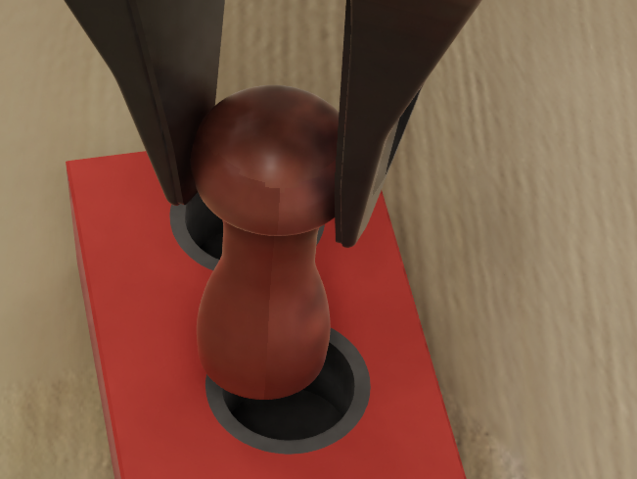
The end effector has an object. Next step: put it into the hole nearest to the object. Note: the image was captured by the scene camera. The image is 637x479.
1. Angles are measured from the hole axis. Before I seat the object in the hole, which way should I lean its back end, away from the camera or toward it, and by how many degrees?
Toward the camera, by 6 degrees.
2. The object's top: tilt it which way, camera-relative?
Toward the camera.
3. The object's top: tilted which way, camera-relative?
Away from the camera.
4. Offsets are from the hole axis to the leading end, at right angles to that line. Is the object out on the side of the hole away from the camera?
Yes
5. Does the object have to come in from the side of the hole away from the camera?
Yes
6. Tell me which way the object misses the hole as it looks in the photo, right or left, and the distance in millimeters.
Left, 5.1 millimeters
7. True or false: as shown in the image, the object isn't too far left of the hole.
False
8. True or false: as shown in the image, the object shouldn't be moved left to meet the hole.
True
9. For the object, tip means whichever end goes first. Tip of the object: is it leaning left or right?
Left.
